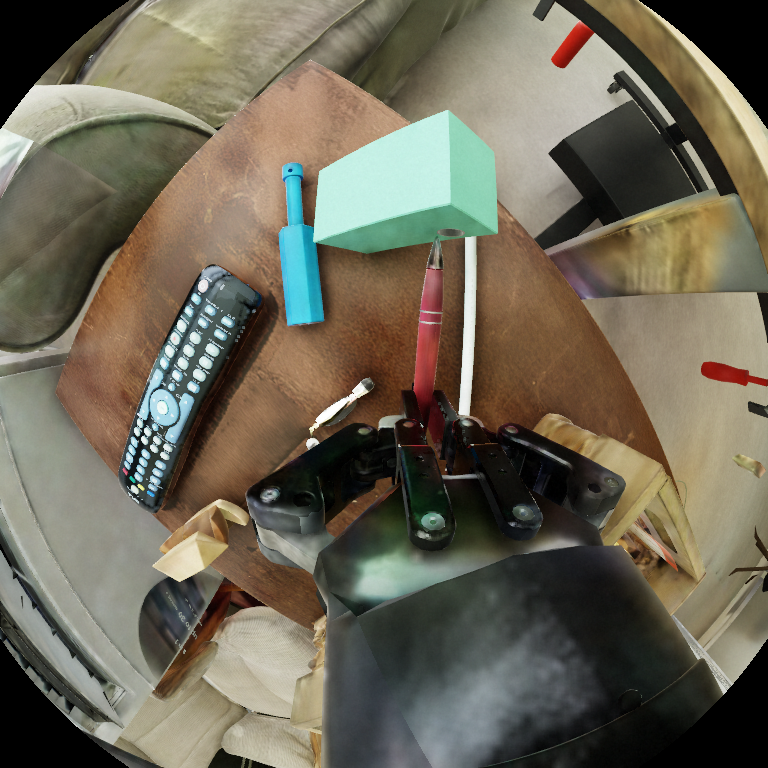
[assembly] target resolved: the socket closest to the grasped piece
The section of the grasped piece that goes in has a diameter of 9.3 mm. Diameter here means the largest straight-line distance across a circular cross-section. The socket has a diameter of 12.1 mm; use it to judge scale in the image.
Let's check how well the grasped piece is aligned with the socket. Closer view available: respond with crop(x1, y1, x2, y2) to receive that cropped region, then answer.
crop(380, 200, 490, 310)
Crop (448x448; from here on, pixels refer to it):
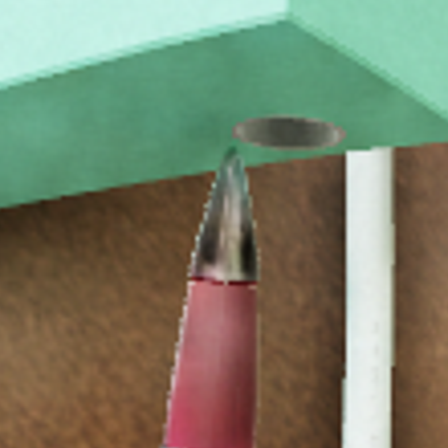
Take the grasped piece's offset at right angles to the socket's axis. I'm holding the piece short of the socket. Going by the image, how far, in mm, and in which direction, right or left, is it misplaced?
6.4 mm, left
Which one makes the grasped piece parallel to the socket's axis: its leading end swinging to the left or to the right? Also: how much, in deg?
3 degrees left
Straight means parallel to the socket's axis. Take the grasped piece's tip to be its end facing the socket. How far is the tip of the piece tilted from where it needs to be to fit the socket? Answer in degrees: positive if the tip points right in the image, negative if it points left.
+3°
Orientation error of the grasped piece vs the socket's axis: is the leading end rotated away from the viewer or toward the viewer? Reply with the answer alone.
Toward
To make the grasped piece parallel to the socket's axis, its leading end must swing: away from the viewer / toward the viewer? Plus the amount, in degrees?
12 degrees away
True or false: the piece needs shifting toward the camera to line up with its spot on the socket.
False
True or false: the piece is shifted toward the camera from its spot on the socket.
True
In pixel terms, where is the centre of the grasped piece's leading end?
(233, 141)
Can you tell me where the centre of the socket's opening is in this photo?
(288, 133)
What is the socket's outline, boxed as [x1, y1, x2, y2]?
[237, 118, 339, 148]
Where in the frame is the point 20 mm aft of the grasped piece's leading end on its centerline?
(221, 309)
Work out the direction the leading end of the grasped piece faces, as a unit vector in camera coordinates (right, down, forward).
[0.05, -0.92, -0.38]
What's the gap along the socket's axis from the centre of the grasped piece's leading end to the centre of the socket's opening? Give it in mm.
2.7 mm
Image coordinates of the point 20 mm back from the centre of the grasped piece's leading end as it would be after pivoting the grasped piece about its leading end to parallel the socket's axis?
(229, 307)
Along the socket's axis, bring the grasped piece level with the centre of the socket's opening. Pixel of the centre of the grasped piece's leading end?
(234, 120)
